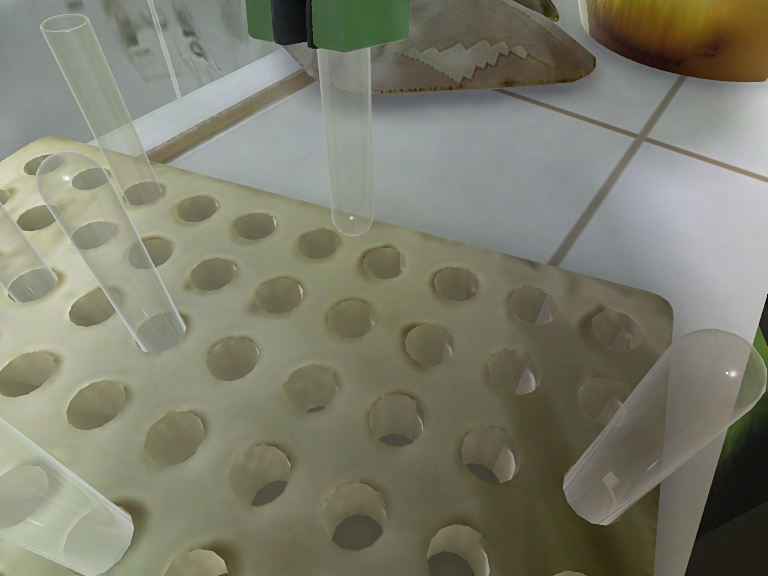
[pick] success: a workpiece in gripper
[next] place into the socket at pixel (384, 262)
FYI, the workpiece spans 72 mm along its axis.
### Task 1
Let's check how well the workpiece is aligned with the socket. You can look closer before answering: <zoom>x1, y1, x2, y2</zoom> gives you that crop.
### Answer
<zoom>200, 40, 480, 320</zoom>
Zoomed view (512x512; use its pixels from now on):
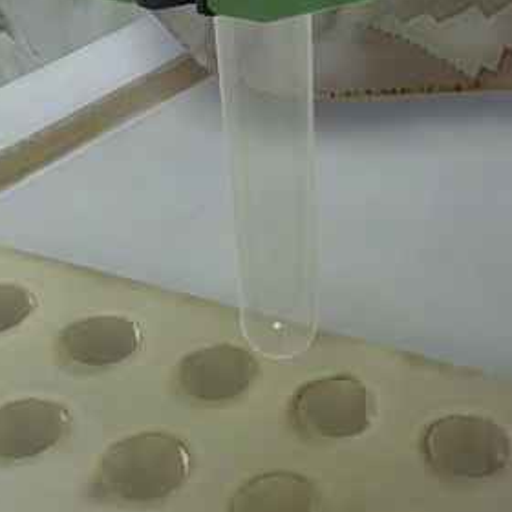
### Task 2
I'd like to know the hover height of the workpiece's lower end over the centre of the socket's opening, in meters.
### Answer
0.0075 m
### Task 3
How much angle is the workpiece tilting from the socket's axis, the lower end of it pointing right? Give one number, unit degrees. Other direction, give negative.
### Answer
0
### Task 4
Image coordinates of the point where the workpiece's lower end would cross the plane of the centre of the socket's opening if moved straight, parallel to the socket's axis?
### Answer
[283, 387]
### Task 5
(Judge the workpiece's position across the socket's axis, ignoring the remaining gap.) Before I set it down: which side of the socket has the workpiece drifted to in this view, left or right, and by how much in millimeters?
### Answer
Left, 8.5 millimeters
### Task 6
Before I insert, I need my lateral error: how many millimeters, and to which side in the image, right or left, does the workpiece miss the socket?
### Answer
8.5 mm, left
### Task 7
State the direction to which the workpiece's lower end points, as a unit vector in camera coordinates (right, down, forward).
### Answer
[0.01, 0.75, 0.66]
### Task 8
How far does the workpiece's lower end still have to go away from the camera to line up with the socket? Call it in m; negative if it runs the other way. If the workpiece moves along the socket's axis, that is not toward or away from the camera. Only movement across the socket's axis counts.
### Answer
-0.0047
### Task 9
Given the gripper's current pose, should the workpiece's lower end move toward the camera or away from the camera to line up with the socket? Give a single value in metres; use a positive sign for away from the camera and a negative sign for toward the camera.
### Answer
-0.0047
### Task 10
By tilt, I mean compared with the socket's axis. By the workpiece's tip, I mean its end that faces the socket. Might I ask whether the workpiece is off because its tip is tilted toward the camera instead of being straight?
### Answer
Yes
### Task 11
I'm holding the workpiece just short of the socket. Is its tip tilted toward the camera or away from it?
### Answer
Toward the camera.
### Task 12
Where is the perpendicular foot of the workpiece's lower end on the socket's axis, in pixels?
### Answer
[338, 372]
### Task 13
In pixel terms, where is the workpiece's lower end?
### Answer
[281, 352]
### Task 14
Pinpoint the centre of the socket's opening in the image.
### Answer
[338, 407]
